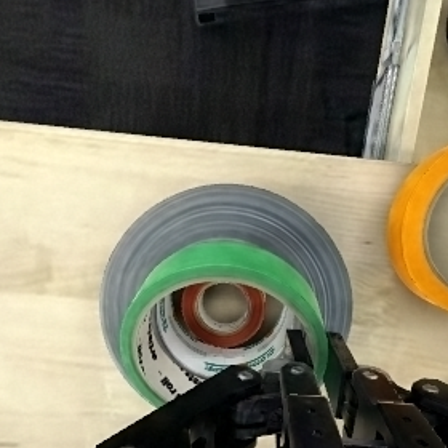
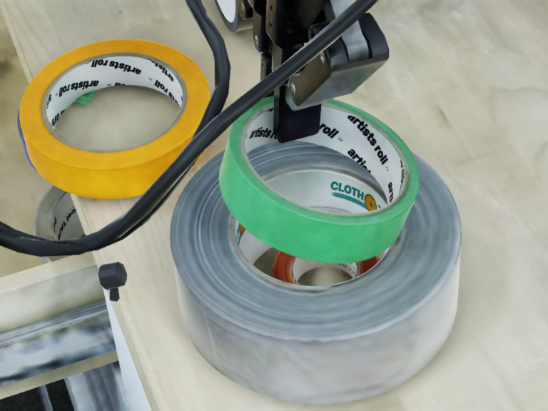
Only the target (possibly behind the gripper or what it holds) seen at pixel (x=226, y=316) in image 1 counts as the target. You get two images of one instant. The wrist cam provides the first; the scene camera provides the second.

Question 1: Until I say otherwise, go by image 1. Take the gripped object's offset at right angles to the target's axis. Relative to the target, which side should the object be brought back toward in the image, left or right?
Left

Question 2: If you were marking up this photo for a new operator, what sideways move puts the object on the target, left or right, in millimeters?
Left, 1.9 mm

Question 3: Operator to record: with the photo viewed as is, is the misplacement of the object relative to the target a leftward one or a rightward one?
Rightward

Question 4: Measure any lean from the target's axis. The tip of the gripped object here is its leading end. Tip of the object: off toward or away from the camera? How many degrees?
Toward, 17°
